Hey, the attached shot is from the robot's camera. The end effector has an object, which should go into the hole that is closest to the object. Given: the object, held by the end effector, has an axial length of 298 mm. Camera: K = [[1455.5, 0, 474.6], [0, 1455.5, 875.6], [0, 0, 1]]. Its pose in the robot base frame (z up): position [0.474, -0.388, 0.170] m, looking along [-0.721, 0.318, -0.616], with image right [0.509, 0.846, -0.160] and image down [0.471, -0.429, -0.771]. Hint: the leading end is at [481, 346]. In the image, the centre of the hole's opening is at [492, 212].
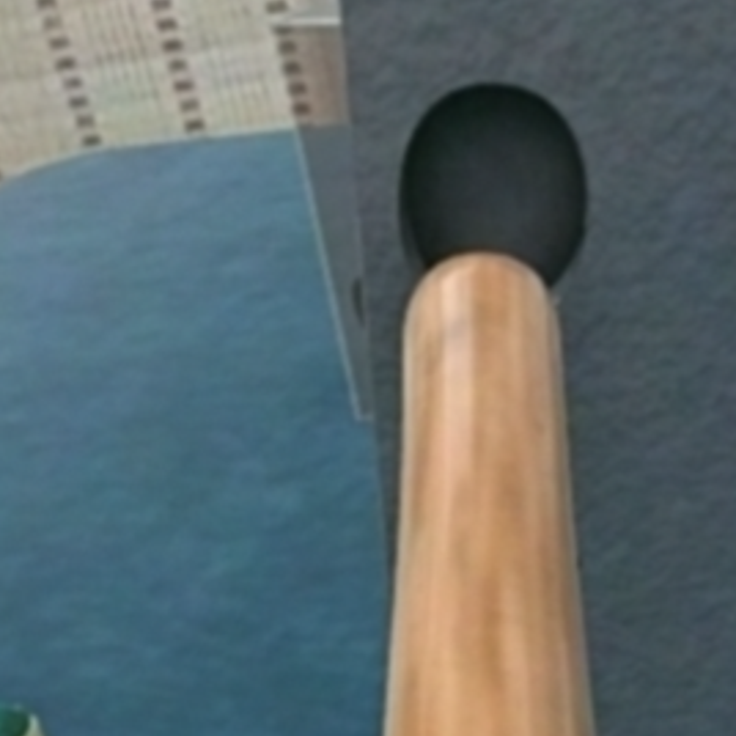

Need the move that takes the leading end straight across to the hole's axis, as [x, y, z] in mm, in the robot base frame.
[1.0, 1.5, 10.9]
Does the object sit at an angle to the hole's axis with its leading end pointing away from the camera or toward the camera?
Toward
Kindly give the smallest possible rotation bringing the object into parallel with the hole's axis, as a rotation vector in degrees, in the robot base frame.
[-4, -6, -3]
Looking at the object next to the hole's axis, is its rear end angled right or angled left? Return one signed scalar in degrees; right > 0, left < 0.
+5
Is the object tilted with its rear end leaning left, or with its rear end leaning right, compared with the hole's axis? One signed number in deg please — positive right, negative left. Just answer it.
+5
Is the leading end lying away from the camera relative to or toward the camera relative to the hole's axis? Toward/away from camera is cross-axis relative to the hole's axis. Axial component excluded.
Away
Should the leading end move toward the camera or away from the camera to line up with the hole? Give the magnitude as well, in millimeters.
Toward, 10.9 mm
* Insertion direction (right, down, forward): [0.07, -0.63, 0.77]
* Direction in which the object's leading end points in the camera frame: [-0.01, -0.72, 0.69]
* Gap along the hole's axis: 22.4 mm
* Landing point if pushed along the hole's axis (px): [491, 292]
